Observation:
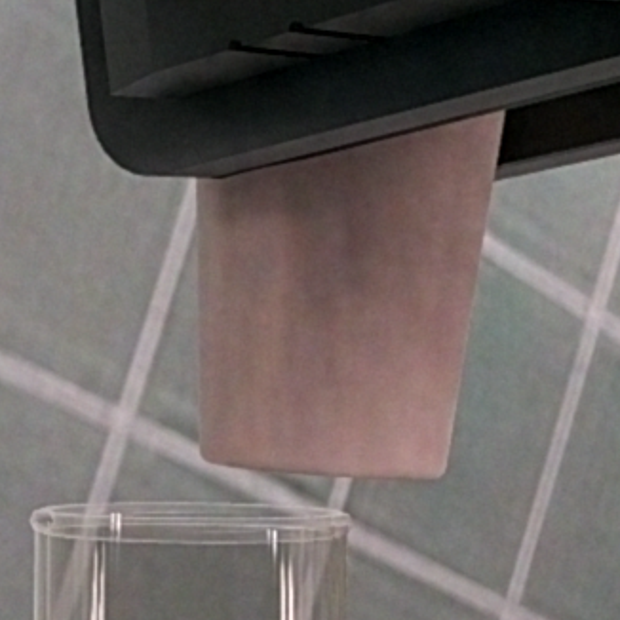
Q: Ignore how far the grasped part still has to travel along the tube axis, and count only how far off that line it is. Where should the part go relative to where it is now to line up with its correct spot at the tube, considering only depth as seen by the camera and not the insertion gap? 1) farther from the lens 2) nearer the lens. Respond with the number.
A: 2
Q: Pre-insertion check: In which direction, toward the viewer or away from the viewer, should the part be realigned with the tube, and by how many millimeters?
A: Toward the viewer, 5.2 mm
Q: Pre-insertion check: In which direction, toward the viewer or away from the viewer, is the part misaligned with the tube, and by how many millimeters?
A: Away from the viewer, 5.2 mm
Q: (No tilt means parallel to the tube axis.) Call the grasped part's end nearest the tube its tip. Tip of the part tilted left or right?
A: Left
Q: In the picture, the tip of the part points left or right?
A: left
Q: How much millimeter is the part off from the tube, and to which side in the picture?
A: 8.0 mm to the right
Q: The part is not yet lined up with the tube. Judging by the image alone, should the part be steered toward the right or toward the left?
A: Toward the left
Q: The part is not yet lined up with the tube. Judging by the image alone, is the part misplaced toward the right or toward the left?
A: Toward the right
